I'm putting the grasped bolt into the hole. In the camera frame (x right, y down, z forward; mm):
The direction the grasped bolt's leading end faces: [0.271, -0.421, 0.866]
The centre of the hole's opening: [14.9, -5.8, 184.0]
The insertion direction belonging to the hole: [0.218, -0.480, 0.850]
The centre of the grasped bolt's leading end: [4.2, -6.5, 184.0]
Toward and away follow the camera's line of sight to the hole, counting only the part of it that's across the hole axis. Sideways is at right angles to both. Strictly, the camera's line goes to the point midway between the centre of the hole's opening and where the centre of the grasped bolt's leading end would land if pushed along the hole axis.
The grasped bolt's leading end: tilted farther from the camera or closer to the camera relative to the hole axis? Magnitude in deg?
2° farther
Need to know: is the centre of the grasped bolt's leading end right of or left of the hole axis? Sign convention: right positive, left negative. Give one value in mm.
-10.3
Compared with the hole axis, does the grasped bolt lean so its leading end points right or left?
right
